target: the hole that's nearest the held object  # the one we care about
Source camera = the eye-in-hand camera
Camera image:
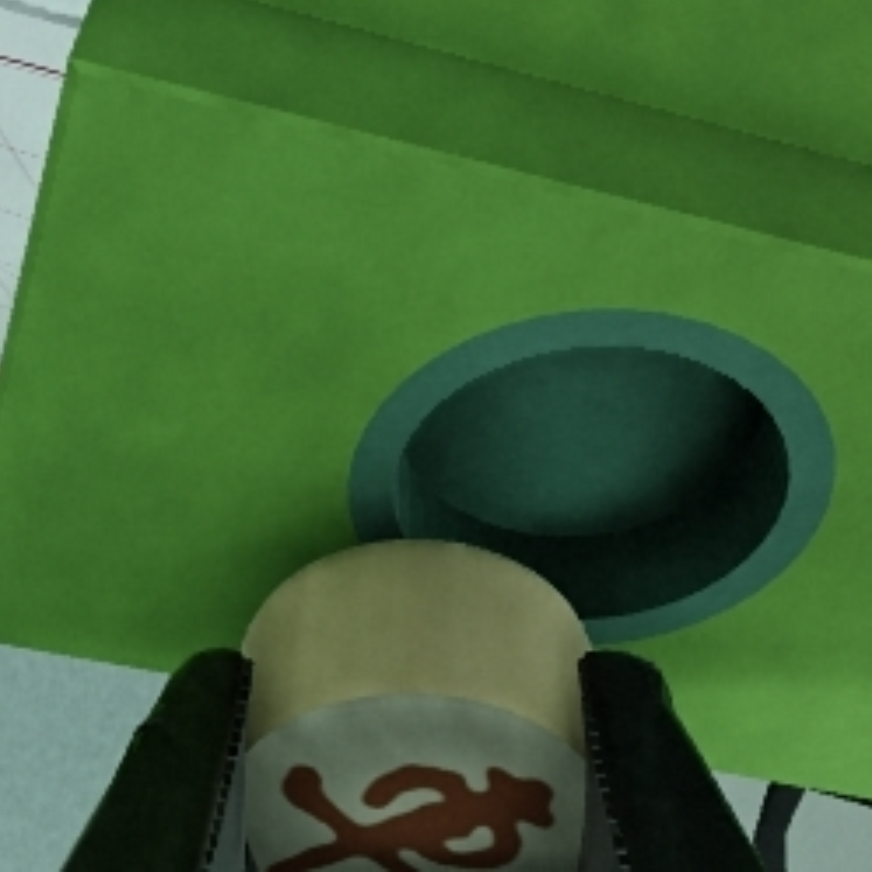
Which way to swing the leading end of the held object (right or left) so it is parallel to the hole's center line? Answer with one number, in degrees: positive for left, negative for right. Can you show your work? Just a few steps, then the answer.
Leading end at x=417, y=660
10 mm back along its center line: x=414, y=792
If it were straight, that would be at x=418, y=799
The difference has a component of 3.2 px left
At about 15.52 px/mm, that's 3.2 / 15.52 = 0.2 mm
Its back end leans asin(0.2 / 10) = 1° that way, so its leading end points right
Answer: 1
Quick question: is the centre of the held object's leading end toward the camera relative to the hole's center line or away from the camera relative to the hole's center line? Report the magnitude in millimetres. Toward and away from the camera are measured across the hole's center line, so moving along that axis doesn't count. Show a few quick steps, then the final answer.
Leading end at x=417, y=660, hole at x=591, y=492
Gap along the axis ≈ 4.4 mm
Pushed straight in, it lands at x=416, y=606
Its miss has a component of 102.0 px away from the camera
Scale that way ≈ 9.34 px/mm
Offset = 102.0 / 9.34 = 10.9 mm
Answer: Away, 10.9 mm
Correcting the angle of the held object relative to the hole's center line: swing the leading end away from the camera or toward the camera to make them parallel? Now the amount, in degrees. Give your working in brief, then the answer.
If it were straight, the held object would be seen about 55° from end-on
It's seen about 51° from end-on
Its back end leans 55 - 51 = 4° toward the camera, so its leading end points away from the camera
Answer: Toward, 4 deg
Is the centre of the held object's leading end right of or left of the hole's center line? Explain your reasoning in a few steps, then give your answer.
Leading end at x=417, y=660, hole at x=591, y=492
Gap along the axis ≈ 4.4 mm
Pushed straight in, it lands at x=416, y=606
Its miss has a component of 182.0 px left
Scale that way ≈ 14.04 px/mm
Offset = 182.0 / 14.04 = 13.0 mm
Answer: Left
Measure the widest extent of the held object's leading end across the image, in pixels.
350 px
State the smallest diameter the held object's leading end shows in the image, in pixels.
243 px
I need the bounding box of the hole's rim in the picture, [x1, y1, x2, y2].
[394, 347, 789, 618]
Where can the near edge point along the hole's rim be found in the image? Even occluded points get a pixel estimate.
x=588, y=346
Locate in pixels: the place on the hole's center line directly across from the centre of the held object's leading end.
x=598, y=545
